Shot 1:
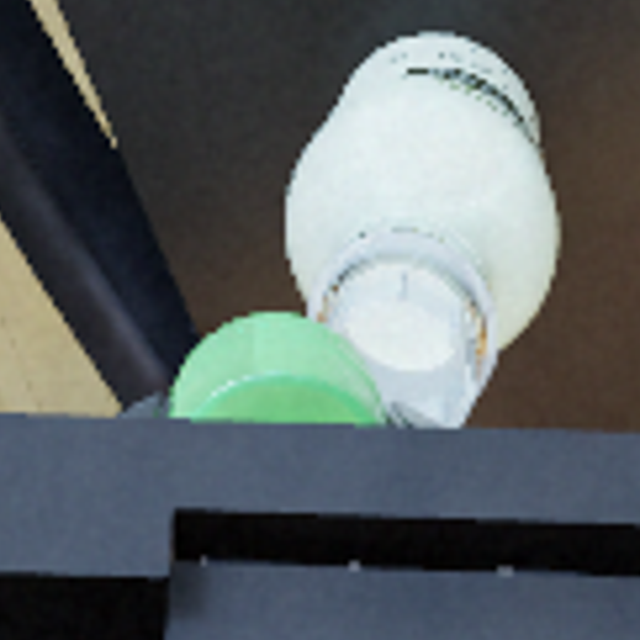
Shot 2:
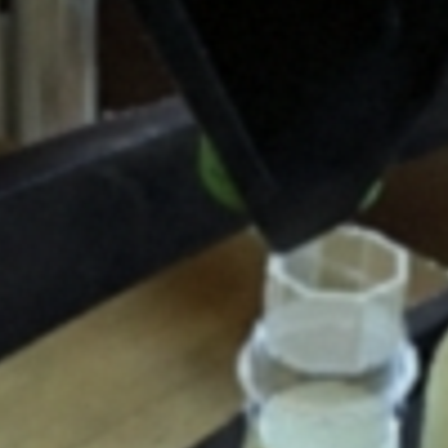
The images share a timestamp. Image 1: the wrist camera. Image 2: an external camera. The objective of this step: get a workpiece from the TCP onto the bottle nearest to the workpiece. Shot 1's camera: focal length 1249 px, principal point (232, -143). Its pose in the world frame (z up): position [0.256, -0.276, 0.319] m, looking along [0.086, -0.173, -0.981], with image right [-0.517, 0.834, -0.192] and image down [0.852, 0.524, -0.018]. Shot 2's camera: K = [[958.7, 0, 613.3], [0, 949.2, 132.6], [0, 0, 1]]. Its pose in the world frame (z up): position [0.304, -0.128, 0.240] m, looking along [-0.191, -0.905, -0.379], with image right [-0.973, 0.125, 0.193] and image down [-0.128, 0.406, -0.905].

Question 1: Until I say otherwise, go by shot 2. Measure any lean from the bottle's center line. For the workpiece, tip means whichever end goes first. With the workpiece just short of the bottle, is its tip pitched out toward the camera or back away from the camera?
Back away from the camera

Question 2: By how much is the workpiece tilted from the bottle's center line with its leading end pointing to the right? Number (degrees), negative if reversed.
-4

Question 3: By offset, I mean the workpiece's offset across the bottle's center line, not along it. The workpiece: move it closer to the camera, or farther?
Closer
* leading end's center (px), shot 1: (276, 420)
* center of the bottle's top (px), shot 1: (392, 379)
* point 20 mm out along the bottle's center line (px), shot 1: (380, 452)
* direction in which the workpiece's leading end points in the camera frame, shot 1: [0.01, 0.01, 1.00]
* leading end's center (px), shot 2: (292, 171)
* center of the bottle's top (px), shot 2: (340, 260)
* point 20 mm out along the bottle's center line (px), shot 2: (352, 138)
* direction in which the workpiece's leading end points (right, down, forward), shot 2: [-0.30, 0.81, 0.50]
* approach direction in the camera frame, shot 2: [-0.19, 0.90, 0.38]
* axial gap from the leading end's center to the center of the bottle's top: 8.7 mm
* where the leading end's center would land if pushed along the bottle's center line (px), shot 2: (288, 221)
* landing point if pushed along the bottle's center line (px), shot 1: (287, 391)
